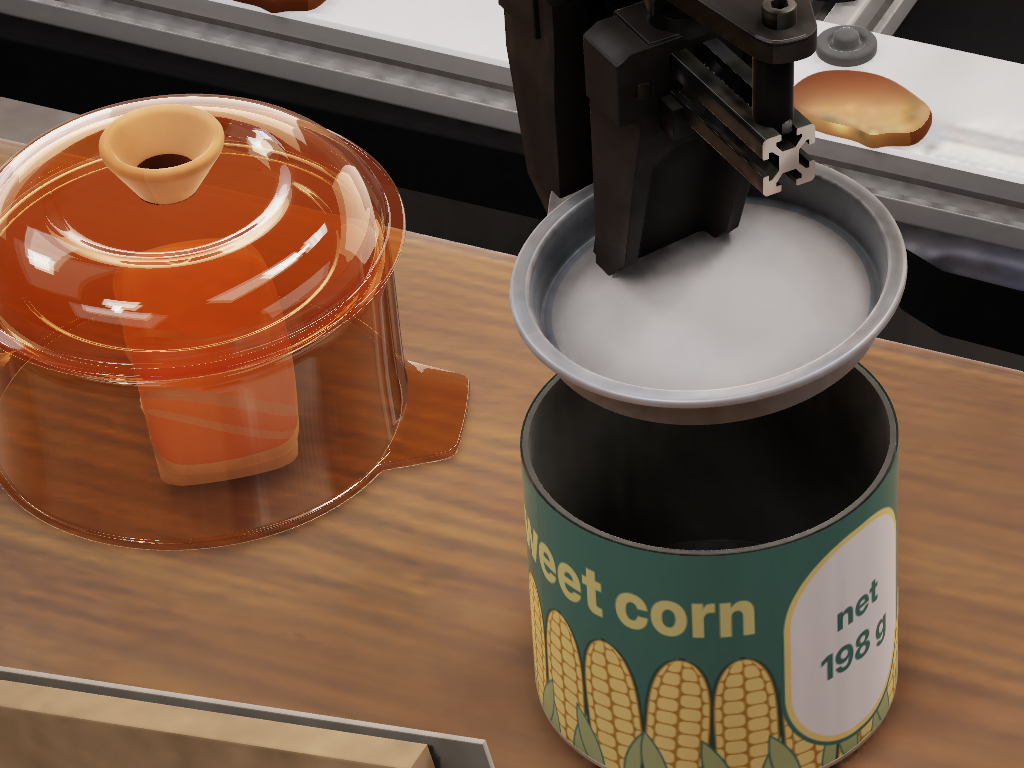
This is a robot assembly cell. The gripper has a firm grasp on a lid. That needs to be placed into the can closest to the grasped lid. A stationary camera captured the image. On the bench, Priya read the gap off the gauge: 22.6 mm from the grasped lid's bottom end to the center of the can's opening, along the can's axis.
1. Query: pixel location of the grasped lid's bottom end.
(711, 310)

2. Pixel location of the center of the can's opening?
(709, 435)

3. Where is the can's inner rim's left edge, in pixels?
(527, 440)

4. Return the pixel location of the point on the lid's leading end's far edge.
(707, 201)

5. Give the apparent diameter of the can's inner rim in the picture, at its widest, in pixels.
361 px

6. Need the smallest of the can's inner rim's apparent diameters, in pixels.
224 px

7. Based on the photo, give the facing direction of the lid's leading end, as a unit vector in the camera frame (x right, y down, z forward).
[0.13, 0.76, 0.64]

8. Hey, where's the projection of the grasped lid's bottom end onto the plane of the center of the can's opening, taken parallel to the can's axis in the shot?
(714, 415)

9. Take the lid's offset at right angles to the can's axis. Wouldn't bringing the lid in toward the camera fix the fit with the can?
Yes

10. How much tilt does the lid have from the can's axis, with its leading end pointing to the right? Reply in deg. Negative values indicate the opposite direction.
4

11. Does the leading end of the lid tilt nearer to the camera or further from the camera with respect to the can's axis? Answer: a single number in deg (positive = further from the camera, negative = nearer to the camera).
3
